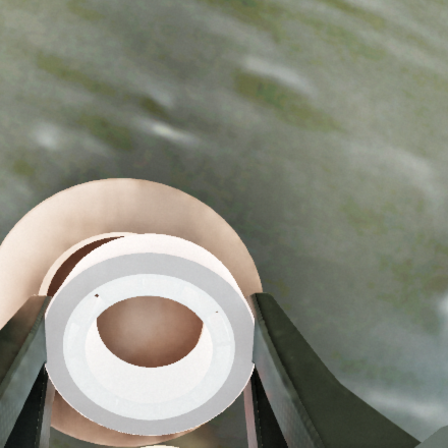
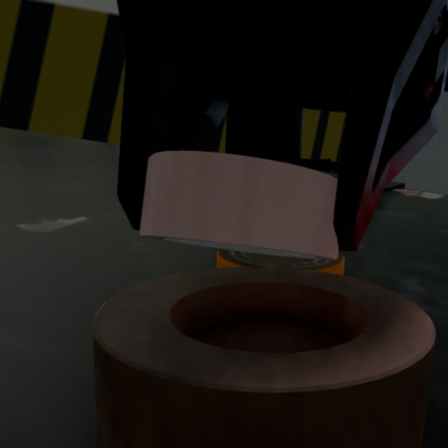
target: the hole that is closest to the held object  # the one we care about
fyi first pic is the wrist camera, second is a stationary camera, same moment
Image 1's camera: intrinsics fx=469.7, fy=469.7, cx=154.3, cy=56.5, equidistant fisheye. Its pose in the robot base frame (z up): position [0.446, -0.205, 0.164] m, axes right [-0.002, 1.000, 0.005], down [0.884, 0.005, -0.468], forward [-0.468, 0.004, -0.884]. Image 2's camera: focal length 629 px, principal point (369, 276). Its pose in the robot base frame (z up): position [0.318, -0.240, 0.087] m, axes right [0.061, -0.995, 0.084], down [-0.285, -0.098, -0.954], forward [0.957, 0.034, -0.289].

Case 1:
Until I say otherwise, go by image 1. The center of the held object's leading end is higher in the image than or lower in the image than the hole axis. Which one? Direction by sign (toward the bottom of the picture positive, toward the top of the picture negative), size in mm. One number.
0.7

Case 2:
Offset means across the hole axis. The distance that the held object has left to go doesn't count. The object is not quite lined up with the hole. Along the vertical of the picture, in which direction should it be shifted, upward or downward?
Upward

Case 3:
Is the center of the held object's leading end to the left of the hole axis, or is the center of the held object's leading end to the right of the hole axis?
right

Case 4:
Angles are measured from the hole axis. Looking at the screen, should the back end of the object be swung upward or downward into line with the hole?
upward

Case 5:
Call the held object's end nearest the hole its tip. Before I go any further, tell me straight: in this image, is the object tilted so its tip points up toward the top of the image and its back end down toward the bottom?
Yes

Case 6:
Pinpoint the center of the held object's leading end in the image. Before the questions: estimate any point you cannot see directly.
(150, 321)

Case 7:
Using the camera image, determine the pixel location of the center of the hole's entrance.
(121, 314)

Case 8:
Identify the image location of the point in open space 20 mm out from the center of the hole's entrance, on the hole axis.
(115, 320)

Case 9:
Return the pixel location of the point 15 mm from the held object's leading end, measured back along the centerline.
(148, 347)

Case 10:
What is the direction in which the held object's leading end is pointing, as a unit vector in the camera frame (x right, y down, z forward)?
[0.01, 0.18, 0.98]

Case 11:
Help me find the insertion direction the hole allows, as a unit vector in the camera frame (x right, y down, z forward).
[-0.01, 0.47, 0.88]

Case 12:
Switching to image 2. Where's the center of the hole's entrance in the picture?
(271, 312)

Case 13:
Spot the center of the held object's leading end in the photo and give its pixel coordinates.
(241, 248)

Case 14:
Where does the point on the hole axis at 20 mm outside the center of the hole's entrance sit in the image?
(275, 228)

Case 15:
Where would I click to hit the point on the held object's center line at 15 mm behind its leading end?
(249, 183)

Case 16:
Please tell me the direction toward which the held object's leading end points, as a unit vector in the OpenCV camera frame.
[-0.11, 0.99, -0.01]

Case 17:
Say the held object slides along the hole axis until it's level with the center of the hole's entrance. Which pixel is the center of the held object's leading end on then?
(239, 308)

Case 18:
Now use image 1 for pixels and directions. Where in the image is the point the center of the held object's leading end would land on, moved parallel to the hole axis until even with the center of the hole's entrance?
(150, 317)
